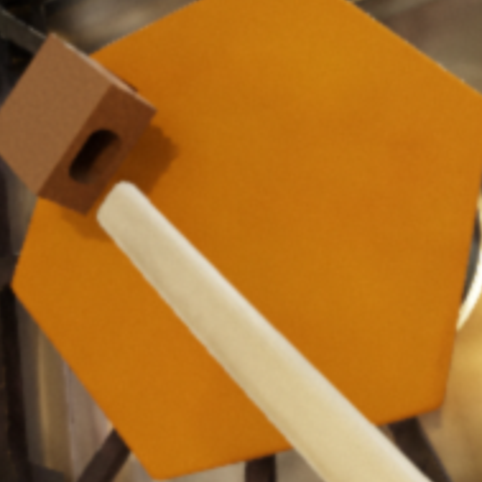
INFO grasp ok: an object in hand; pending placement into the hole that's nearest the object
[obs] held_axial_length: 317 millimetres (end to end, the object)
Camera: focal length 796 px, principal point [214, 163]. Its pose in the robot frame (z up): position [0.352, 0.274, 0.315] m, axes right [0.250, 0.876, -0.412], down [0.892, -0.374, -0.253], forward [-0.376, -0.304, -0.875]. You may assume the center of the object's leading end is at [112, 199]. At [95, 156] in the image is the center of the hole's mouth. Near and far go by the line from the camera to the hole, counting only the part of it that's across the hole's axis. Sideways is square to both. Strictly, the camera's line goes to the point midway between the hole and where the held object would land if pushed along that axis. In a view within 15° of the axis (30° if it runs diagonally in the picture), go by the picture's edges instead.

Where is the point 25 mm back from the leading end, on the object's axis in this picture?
[153, 243]
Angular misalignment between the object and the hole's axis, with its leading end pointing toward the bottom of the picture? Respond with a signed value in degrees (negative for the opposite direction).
-1
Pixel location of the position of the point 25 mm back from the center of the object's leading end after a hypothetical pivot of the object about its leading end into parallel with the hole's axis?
[155, 243]
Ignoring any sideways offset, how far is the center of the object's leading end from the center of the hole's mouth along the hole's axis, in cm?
1.99 cm
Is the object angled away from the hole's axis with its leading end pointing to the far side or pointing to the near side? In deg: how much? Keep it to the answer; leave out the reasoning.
1° to the far side
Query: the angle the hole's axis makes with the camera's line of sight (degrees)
41
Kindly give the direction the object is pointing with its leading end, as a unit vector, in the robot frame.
[-0.81, -0.52, -0.26]
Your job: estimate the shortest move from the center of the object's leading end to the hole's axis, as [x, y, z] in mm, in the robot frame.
[-2.8, 4.8, -1.4]
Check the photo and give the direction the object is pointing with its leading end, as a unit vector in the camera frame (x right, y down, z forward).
[-0.55, -0.46, 0.69]
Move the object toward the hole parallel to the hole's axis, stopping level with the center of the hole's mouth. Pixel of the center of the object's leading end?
[82, 169]
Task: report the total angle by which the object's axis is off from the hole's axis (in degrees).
2
